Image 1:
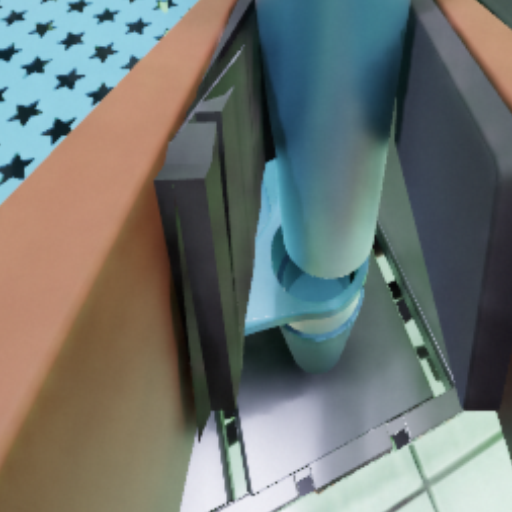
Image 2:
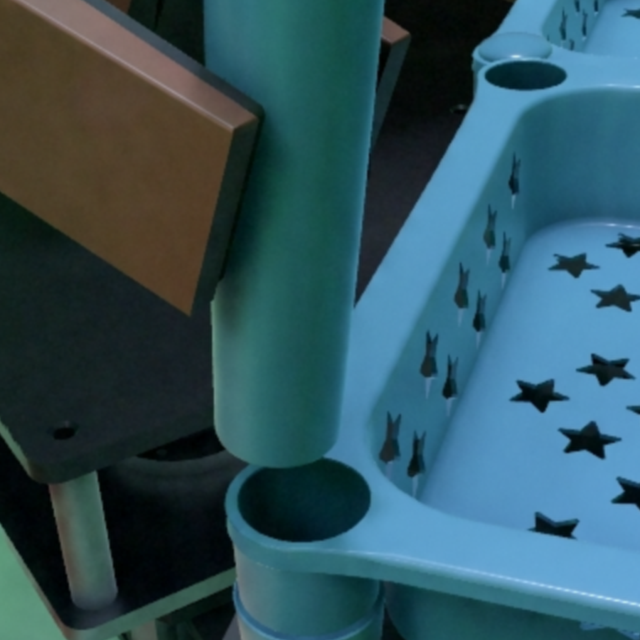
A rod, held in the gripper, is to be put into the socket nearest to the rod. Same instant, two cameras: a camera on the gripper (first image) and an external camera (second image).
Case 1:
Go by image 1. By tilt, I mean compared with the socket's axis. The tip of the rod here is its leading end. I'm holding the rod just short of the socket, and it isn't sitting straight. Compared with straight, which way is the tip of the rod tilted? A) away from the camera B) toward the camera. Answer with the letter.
B

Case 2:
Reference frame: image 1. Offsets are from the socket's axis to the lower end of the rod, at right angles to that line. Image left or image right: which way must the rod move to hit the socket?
Image left

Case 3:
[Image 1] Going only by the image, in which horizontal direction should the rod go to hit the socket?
Leftward

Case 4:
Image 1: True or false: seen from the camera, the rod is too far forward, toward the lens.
True

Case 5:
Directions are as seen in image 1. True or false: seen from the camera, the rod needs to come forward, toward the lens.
False

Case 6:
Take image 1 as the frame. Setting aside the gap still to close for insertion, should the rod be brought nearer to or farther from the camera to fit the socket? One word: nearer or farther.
farther
